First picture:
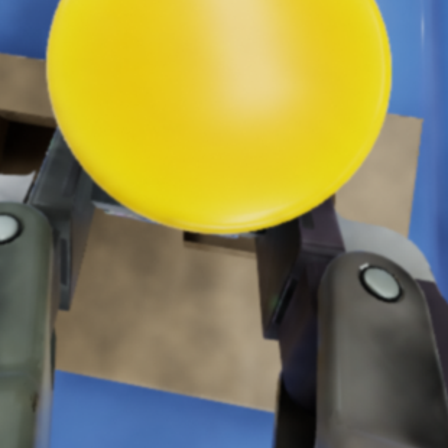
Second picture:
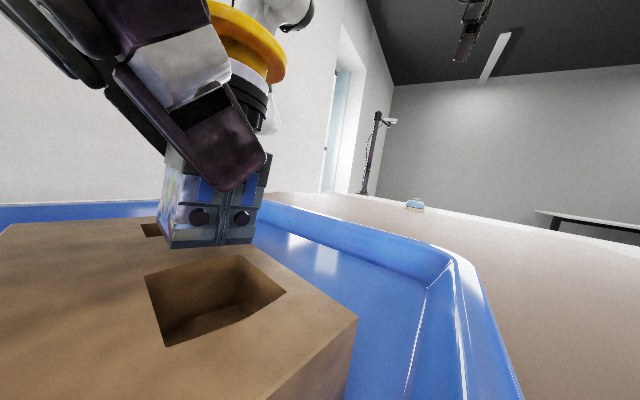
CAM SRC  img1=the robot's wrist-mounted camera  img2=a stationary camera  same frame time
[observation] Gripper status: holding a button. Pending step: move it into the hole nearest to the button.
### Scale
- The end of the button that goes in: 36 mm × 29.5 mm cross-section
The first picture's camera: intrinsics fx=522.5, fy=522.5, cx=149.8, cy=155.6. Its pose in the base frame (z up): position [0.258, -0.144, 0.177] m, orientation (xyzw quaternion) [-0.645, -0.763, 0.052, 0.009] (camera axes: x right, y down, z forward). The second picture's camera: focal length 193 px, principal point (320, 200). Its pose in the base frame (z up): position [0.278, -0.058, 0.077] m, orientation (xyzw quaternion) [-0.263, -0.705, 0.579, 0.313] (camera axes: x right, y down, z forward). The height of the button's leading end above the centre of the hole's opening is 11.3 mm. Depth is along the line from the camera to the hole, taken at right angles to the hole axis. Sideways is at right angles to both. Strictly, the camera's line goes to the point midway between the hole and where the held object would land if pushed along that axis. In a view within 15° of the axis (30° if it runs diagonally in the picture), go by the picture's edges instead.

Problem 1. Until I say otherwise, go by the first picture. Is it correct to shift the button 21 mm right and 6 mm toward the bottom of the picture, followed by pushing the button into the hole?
No. Swing the button's tail end 3.1° left and 5.8° toward the bottom of the picture, pivoting on its leading end. Then make that move, and guide it straight in.
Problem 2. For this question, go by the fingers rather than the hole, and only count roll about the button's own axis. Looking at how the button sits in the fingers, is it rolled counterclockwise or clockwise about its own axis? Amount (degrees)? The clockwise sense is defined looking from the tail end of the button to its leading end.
Clockwise, 3.5°
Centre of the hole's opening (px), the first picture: (258, 196)
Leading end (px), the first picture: (179, 171)
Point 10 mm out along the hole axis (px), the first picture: (264, 195)
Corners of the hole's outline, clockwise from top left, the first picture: (194, 122), (343, 146), (325, 272), (174, 245)
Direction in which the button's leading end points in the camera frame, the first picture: [0.00, 0.19, 0.98]
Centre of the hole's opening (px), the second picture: (216, 284)
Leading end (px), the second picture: (203, 232)
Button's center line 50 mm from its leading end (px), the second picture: (227, 113)
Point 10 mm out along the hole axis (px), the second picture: (218, 257)
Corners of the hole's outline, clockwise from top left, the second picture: (142, 273), (238, 252), (291, 295), (167, 356)
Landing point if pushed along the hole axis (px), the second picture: (202, 258)
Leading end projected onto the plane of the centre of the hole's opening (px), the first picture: (179, 174)
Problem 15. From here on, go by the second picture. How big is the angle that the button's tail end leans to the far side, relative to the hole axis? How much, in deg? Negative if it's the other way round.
0.1
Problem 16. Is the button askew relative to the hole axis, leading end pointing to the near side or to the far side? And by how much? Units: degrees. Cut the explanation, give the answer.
Near side, 0.1°
